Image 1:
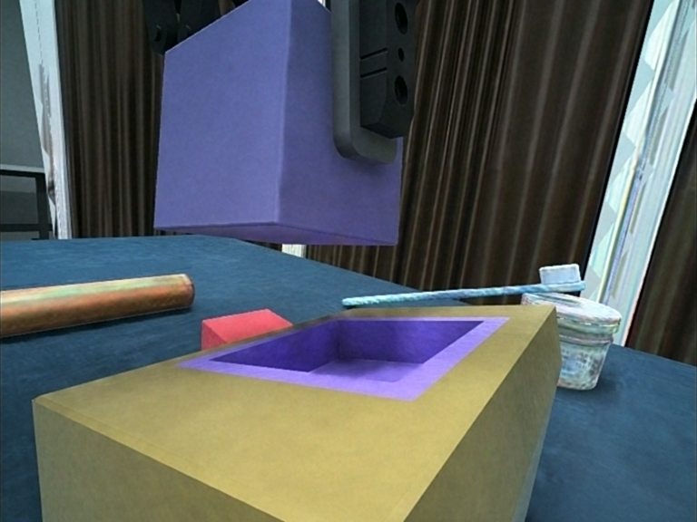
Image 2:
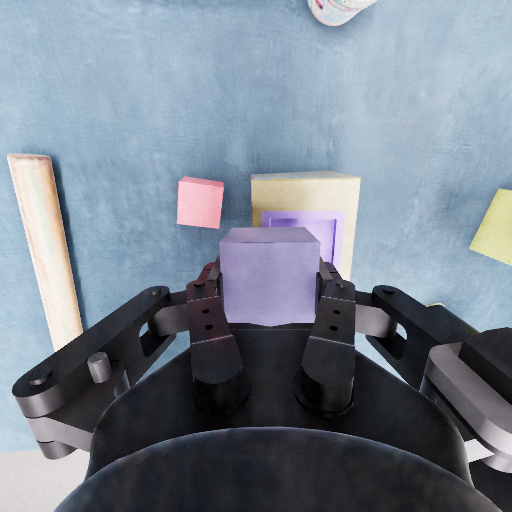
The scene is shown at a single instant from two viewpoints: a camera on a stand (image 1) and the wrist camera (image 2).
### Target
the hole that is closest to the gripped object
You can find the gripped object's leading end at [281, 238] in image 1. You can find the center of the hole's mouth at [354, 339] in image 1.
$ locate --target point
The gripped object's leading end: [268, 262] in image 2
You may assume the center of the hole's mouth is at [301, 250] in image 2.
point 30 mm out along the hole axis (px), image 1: [342, 222]
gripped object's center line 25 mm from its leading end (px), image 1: [286, 153]
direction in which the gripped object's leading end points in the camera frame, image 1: [-0.06, 1.00, -0.02]
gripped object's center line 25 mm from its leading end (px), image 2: [269, 274]
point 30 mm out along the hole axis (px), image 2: [300, 264]
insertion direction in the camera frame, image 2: [0.17, -0.35, 0.92]
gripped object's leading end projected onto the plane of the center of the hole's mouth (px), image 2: [273, 249]
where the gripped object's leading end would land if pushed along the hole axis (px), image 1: [292, 336]

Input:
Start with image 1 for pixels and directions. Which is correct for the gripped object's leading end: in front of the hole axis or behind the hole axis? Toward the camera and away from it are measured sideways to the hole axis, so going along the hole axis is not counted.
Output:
behind

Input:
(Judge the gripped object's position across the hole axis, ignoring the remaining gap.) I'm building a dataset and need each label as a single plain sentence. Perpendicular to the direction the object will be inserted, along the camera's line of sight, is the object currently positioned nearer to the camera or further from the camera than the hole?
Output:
It is positioned further from the camera.

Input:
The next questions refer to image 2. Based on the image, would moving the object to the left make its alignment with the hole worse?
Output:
Yes

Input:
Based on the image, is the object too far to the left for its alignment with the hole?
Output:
Yes
